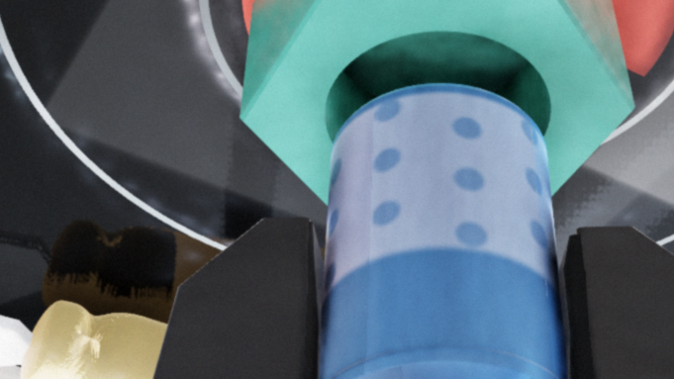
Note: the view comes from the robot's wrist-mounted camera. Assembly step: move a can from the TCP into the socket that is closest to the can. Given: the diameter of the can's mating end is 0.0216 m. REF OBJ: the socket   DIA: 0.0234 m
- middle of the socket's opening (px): (437, 116)
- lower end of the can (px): (438, 152)
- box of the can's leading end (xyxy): [331, 78, 546, 217]
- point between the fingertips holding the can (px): (439, 244)
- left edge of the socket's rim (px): (325, 122)
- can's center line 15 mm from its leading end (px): (441, 276)
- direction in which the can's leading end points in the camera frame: [0.00, -0.73, 0.68]
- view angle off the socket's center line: 45°
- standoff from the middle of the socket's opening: 5 mm
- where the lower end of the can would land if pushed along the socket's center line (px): (436, 117)
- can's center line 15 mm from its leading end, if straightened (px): (444, 271)
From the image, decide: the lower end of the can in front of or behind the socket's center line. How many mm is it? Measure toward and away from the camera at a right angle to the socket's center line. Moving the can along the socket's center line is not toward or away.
0 mm
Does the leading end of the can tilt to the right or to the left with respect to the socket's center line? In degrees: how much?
1° right
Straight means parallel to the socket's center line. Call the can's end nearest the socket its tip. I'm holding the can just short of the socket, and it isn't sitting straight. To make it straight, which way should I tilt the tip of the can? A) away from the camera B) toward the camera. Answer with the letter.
A
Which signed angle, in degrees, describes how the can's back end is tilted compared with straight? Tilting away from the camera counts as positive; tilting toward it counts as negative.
+3°
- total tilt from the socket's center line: 3°
